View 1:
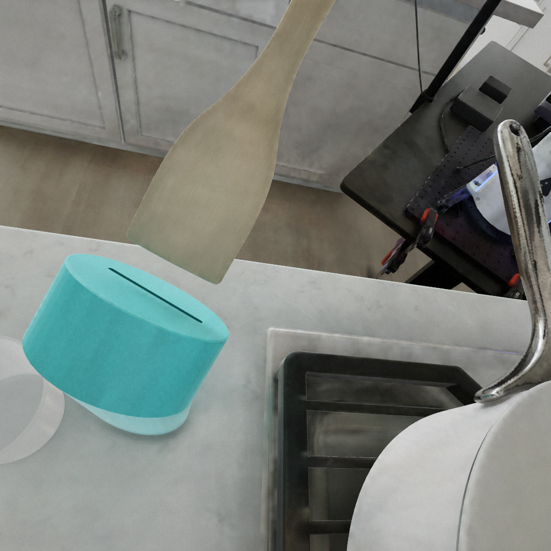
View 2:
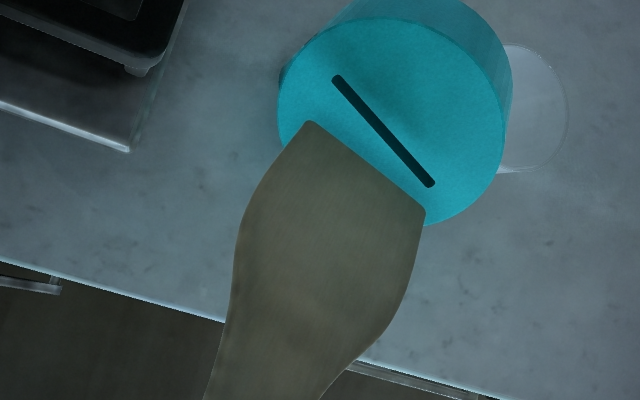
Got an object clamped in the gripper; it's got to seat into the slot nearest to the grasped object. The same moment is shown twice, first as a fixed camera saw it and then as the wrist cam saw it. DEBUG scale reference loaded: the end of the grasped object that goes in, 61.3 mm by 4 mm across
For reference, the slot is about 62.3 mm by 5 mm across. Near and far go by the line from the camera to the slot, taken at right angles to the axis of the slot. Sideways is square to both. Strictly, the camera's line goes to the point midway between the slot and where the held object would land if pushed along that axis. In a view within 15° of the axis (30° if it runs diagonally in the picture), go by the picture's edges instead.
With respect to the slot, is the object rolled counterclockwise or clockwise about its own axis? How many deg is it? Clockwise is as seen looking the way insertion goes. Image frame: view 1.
10 degrees counterclockwise

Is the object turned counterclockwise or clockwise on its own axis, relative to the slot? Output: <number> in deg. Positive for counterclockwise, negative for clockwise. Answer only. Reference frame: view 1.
10

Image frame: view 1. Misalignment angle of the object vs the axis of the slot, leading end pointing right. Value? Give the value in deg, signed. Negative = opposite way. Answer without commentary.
1

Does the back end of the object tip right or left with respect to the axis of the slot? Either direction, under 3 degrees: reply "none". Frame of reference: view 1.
none

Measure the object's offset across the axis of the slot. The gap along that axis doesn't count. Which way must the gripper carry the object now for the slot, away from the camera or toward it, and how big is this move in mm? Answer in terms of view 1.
Toward the camera, 4.8 mm.

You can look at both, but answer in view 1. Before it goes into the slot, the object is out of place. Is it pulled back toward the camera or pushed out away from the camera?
Pushed out
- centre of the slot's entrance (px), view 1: (155, 295)
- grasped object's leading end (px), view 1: (171, 263)
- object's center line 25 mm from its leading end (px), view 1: (192, 225)
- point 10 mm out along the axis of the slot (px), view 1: (164, 279)
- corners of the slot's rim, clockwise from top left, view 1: (106, 267), (111, 267), (203, 322), (201, 323)
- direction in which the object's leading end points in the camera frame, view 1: [-0.49, 0.87, 0.04]
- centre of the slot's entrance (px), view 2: (384, 132)
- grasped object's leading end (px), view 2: (368, 164)
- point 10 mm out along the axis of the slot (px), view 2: (378, 143)
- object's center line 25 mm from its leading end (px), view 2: (351, 198)
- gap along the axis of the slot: 19.8 mm
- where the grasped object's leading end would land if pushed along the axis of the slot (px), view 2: (380, 142)
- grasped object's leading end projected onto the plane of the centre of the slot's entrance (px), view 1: (155, 292)
